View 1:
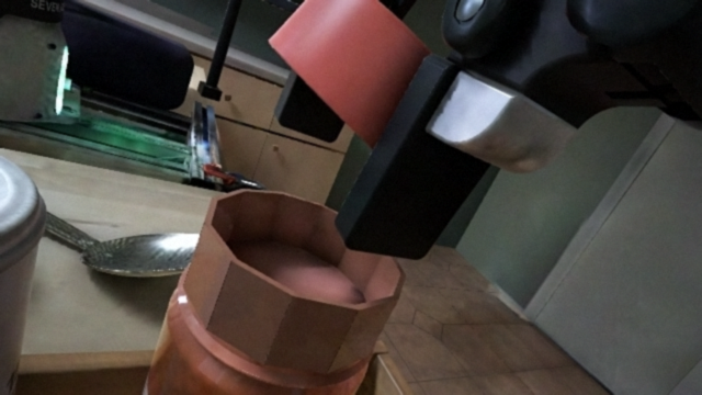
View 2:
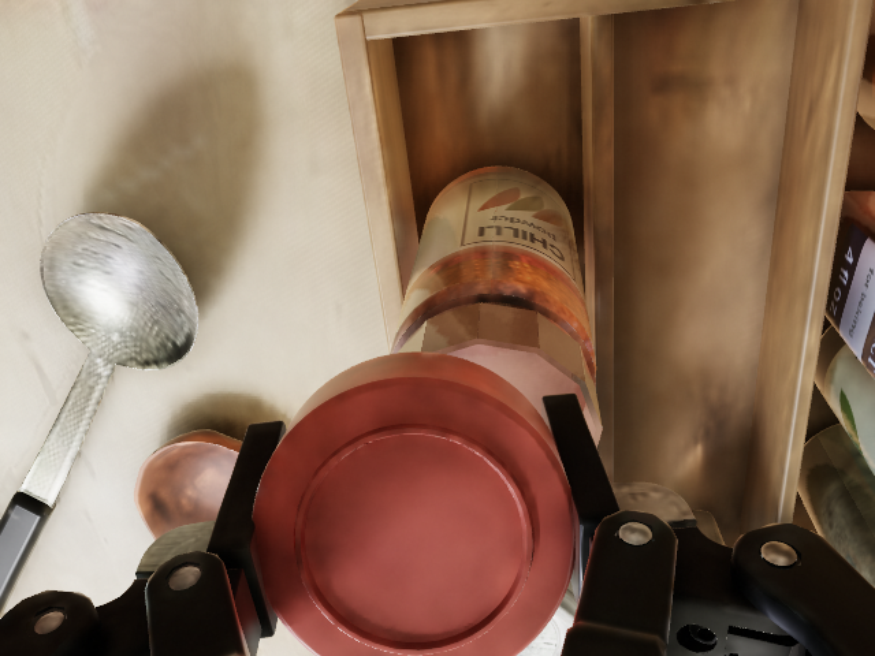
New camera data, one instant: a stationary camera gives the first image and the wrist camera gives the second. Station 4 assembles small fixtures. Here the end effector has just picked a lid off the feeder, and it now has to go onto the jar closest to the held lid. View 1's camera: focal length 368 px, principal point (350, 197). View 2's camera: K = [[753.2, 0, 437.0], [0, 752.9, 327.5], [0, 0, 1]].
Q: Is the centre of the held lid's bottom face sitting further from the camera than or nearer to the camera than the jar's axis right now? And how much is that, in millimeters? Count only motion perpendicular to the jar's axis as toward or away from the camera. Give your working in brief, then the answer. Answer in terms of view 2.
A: View 2: leading end at (418, 496), jar at (488, 434)
View 1: leading end at (353, 127), jar at (311, 237)
Let g be the gap along the axis, d the offset away from view 2's camera, and s the offset to the right in view 2
s ≈ -13.2 mm
In view 2 it looks 12.5 mm out along the axis: 0.61 g + 0.79 d + 0.05 s = 12.5
In view 1 it looks 29.9 mm out along the axis: 0.91 g - 0.15 d - 0.39 s = 29.9
Solving: g = 26.6 mm, d = -3.9 mm
Final answer: 3.9 mm nearer

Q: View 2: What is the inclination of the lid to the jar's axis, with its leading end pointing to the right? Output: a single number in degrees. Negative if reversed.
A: -3

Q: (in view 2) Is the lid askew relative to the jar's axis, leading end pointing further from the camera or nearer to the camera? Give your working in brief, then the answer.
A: If it were straight, the lid would be seen about 42° from end-on
It's seen about 21° from end-on
Its rear end leans 42 - 21 = 21° nearer to the camera, so its leading end points further from the camera
Final answer: Further
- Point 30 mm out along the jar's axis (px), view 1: (362, 121)
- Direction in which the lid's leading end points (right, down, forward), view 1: [-0.70, 0.70, 0.16]
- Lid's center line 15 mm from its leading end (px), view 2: (415, 528)
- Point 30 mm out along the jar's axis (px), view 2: (484, 531)
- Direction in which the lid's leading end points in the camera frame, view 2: [0.01, -0.14, 0.99]
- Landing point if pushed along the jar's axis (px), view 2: (431, 414)
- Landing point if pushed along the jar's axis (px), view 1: (315, 216)
